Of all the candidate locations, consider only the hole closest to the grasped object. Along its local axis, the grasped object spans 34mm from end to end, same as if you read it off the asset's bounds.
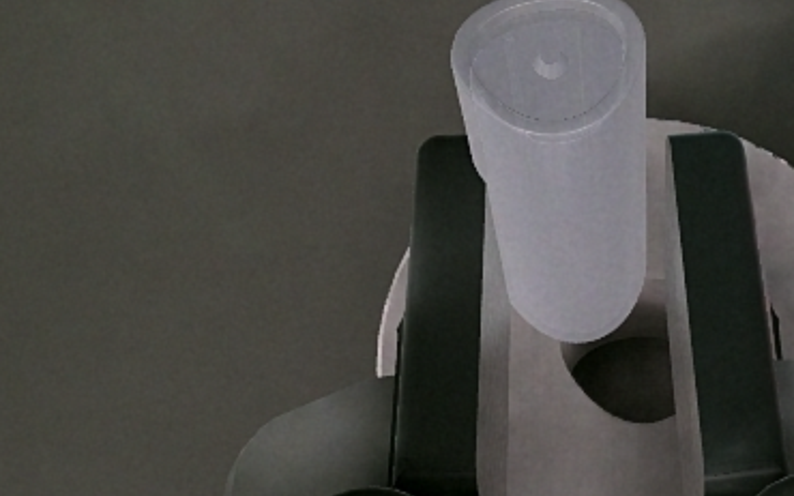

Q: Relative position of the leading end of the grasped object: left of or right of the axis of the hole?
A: Left
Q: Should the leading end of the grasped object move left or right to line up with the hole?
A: Right
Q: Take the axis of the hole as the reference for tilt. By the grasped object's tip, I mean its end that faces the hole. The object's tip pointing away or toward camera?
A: toward
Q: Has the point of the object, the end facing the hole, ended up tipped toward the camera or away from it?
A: Toward the camera
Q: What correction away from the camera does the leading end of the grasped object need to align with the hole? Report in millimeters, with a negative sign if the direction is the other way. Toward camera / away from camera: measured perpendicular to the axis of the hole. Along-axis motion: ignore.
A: -2.3
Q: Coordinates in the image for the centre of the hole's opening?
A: (637, 346)
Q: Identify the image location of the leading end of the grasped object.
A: (574, 275)
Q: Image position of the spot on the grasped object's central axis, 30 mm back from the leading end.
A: (553, 88)
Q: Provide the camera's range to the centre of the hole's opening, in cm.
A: 13.8 cm
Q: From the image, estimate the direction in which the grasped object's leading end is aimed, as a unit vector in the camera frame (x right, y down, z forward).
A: [0.05, 0.51, 0.86]
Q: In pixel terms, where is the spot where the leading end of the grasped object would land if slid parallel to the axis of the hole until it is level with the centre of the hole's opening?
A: (579, 328)
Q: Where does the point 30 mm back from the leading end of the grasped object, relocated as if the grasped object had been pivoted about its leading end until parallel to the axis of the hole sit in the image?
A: (560, 133)
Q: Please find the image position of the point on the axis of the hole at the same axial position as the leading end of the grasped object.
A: (639, 294)
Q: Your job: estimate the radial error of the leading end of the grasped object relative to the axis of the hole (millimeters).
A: 7.0 mm
